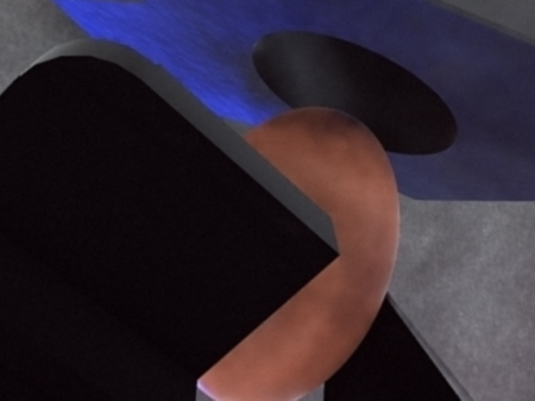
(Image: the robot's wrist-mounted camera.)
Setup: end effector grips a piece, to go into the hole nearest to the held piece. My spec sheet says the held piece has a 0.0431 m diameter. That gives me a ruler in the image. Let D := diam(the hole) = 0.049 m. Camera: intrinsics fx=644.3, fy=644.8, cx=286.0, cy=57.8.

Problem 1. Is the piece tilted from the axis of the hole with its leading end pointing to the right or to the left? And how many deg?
0 degrees
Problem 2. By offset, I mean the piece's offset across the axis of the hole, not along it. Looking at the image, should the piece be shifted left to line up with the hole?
Yes
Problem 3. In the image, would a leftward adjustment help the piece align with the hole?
Yes
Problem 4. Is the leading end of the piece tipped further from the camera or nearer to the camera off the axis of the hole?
nearer
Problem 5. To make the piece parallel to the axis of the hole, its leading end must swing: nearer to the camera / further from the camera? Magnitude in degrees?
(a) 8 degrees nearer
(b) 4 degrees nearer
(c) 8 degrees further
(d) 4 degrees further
d
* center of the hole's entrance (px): (349, 98)
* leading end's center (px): (345, 116)
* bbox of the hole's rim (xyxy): [251, 30, 457, 154]
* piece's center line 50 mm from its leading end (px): (243, 340)
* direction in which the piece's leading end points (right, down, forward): [0.43, -0.83, 0.35]
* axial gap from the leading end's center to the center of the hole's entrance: 4.6 mm
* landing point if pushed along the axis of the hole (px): (353, 99)
